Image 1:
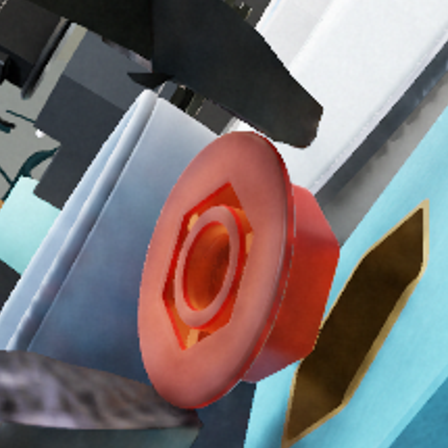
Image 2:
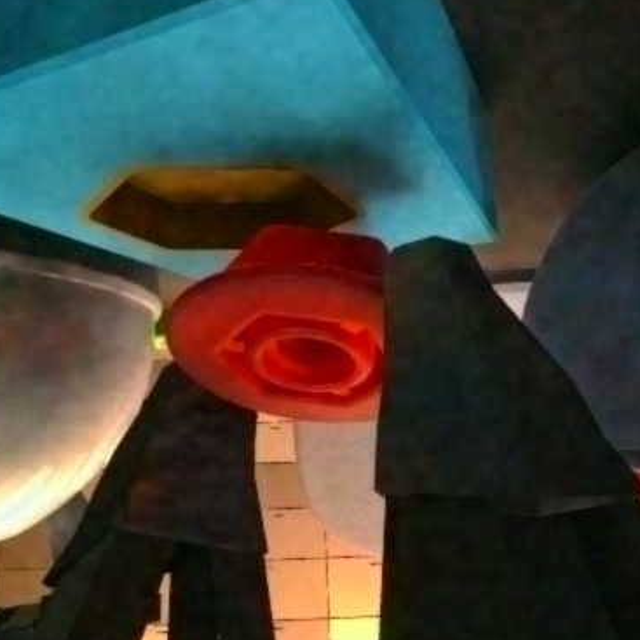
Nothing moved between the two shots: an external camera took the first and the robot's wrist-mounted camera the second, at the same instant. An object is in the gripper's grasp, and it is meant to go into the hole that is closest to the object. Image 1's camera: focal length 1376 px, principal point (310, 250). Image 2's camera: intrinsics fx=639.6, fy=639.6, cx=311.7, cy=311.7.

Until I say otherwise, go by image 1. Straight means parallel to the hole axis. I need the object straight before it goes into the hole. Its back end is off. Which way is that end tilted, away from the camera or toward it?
Toward the camera.
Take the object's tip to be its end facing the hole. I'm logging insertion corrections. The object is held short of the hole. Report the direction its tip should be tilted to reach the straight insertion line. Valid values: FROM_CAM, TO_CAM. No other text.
TO_CAM
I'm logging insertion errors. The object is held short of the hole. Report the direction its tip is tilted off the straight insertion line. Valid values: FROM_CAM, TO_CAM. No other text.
FROM_CAM
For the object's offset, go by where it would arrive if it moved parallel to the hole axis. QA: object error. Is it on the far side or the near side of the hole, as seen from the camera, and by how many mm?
Far side, 14 mm
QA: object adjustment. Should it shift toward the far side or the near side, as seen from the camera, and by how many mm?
Near side, 14 mm
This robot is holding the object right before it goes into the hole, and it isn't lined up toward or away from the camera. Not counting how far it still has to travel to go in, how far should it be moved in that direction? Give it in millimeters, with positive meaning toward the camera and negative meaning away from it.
+14 mm
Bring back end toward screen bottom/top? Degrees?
Toward screen top, 13°
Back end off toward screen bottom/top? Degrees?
Toward screen bottom, 13°
